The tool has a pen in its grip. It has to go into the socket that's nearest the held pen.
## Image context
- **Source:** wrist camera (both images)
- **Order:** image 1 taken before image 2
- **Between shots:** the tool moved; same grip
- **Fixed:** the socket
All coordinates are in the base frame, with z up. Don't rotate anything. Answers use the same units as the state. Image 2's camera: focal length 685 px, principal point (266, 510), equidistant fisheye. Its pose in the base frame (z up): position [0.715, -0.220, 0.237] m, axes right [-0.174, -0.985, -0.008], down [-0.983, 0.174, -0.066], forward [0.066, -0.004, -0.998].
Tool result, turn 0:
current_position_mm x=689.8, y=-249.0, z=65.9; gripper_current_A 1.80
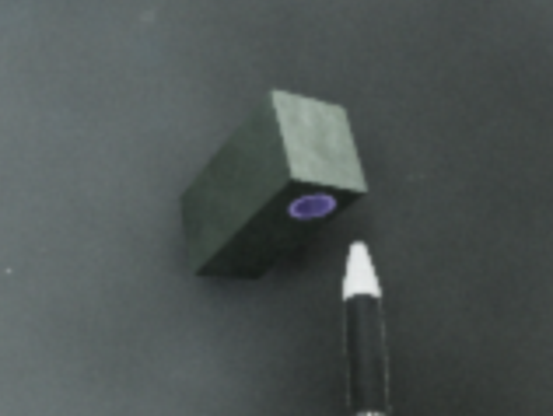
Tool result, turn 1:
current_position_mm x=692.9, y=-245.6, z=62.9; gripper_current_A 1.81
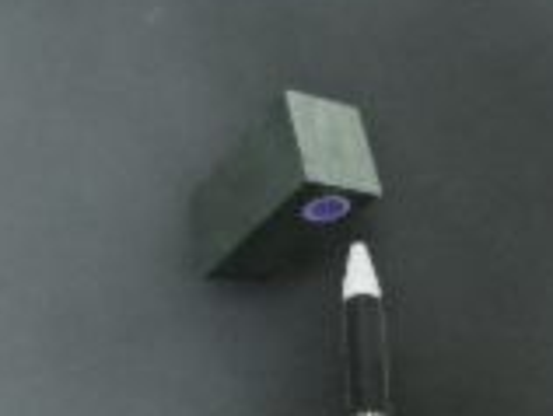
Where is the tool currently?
x=692.9, y=-245.6, z=62.9
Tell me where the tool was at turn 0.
x=689.8, y=-249.0, z=65.9
